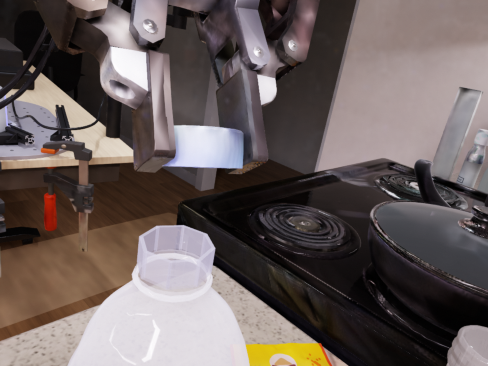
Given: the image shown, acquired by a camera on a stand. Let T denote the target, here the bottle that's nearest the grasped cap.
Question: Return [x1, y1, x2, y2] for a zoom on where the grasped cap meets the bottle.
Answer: [80, 90, 280, 290]
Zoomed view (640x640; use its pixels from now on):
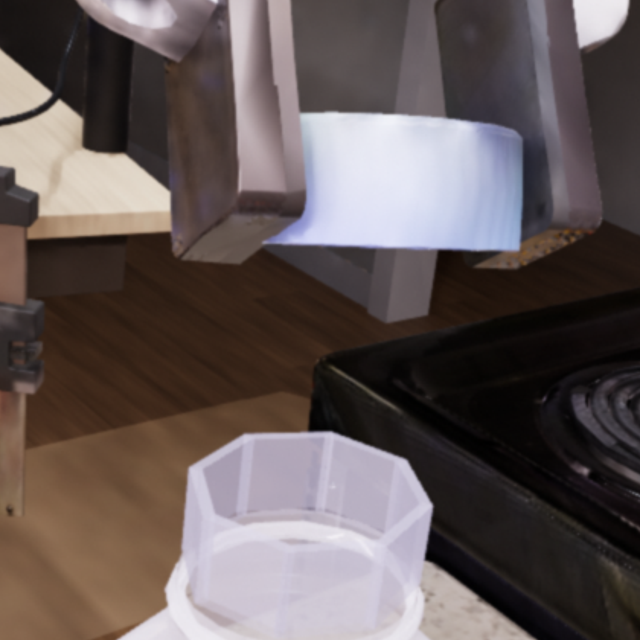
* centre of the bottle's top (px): (311, 486)
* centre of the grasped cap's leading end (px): (378, 247)
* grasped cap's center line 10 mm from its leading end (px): (381, 161)
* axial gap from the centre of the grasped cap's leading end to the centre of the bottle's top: 25 mm
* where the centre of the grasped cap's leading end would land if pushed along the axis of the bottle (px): (353, 434)
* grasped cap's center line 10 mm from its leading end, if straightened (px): (389, 165)

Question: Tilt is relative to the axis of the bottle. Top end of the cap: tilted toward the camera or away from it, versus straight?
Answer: Away

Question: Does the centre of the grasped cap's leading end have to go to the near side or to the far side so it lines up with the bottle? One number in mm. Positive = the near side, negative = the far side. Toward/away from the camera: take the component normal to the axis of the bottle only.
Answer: 14

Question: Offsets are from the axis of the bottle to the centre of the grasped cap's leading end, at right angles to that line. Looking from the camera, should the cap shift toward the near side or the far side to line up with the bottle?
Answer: Near side
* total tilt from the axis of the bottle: 19 degrees
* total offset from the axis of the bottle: 14 mm
